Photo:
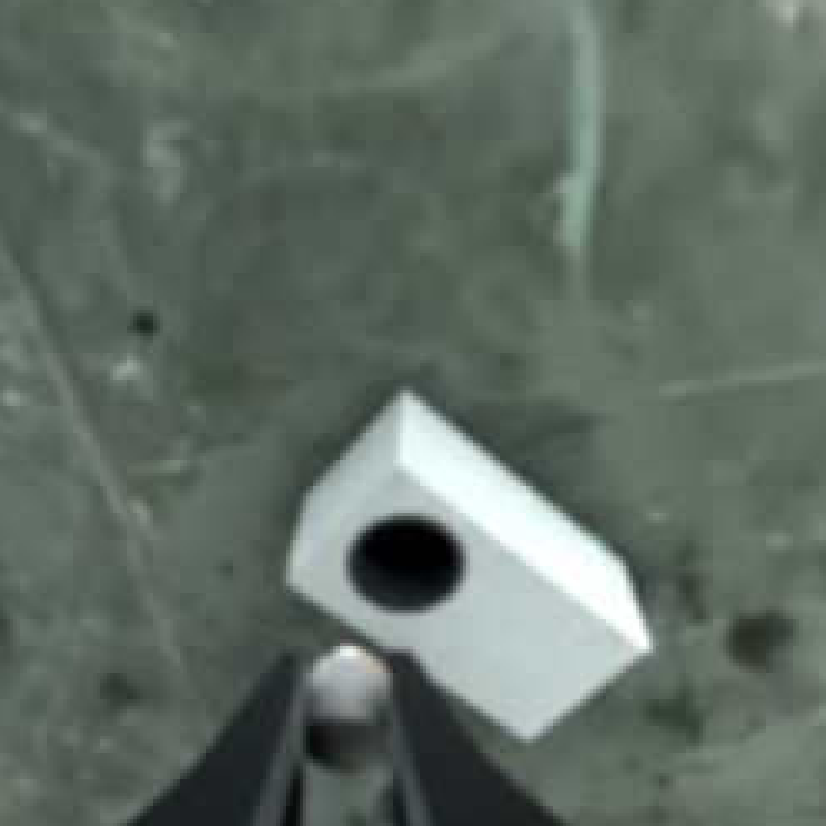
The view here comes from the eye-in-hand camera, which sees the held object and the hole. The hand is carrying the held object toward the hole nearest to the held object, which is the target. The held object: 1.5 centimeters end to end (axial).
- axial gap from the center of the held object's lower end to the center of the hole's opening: 16.4 mm

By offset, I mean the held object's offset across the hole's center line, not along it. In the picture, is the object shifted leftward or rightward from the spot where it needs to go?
It's shifted leftward.

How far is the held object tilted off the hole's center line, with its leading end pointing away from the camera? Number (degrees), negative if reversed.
-1
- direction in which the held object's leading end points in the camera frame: [0.04, -0.54, 0.84]
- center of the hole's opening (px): (406, 565)
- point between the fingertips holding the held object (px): (346, 684)

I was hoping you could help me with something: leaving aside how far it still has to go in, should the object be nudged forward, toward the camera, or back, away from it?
forward
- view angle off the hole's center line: 35 degrees
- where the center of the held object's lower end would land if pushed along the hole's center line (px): (359, 600)
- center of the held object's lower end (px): (350, 667)

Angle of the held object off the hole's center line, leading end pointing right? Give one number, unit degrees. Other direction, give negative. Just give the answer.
-1

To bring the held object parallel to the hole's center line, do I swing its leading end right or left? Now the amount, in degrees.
right, 1 degree
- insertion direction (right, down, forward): [0.05, -0.52, 0.85]
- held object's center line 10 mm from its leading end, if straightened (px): (343, 716)
